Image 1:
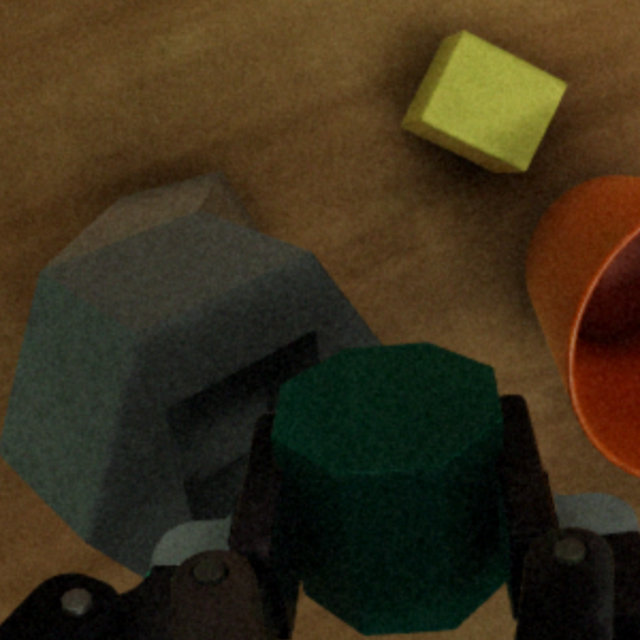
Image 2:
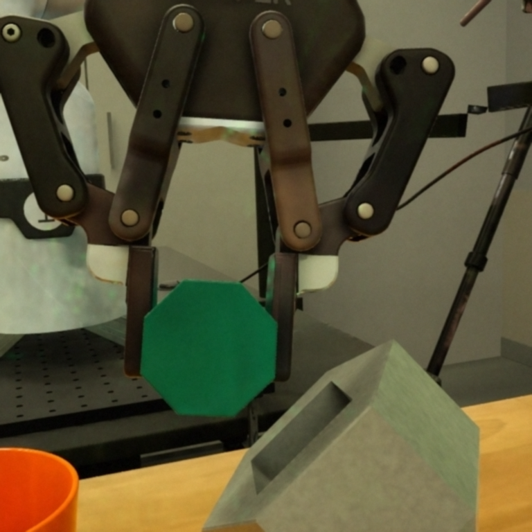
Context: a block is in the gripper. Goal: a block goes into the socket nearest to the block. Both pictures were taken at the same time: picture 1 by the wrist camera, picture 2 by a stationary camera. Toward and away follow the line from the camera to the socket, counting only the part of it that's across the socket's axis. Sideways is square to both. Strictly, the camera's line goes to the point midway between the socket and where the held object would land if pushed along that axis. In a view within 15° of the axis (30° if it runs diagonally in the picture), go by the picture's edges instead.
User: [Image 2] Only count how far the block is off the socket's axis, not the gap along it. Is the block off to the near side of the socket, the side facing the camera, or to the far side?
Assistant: near
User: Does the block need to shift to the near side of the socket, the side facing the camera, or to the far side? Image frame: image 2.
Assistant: far
